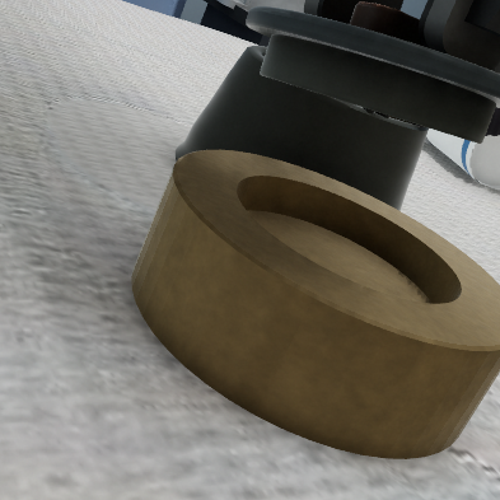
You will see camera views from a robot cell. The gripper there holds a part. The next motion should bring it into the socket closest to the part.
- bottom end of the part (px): [368, 109]
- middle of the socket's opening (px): [349, 233]
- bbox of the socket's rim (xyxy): [236, 175, 461, 303]
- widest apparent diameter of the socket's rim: 247 px
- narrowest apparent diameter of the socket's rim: 72 px
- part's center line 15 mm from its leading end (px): [391, 39]
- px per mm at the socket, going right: 3.7
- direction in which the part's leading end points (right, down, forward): [-0.29, 0.93, 0.20]
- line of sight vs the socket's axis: 73.1 deg
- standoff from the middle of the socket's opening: 37 mm
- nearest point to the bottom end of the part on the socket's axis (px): [411, 109]
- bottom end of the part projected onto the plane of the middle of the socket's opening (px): [297, 254]
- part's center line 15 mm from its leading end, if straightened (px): [400, 42]
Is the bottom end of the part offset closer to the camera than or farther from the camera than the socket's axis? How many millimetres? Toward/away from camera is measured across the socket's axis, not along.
closer, 33 mm
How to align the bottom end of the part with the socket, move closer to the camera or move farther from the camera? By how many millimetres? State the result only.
farther, 33 mm
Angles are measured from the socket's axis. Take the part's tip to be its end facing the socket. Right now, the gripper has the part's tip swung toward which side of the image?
Right
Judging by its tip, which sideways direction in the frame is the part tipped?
Right
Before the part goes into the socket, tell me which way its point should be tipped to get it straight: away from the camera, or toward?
Away
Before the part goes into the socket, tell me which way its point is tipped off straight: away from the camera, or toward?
Toward
